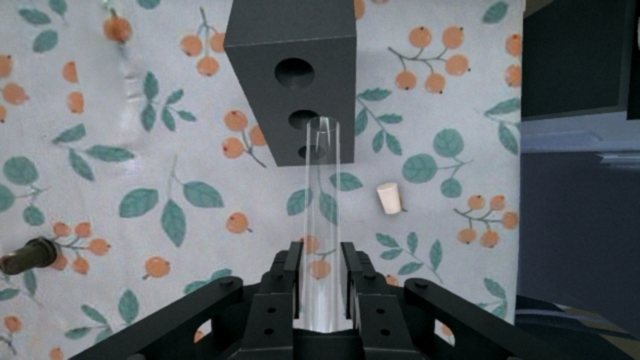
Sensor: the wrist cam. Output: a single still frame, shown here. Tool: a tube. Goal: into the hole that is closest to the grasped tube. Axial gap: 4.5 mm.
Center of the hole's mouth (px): (304, 120)
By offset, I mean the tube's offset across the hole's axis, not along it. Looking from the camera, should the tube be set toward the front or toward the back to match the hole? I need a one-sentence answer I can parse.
It should be set toward the back.
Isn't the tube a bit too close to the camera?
Yes
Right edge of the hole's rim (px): (321, 121)
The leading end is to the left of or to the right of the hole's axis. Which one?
Right
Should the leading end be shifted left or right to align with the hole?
Left
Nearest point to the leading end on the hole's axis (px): (304, 126)
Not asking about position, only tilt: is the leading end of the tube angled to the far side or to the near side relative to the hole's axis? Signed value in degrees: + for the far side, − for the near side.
-9
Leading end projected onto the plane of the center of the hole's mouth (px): (323, 118)
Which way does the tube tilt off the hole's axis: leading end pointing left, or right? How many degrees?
0 degrees
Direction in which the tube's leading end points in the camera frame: [0.01, -0.95, 0.31]
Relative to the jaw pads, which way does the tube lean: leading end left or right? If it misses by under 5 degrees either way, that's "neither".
neither
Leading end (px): (323, 124)
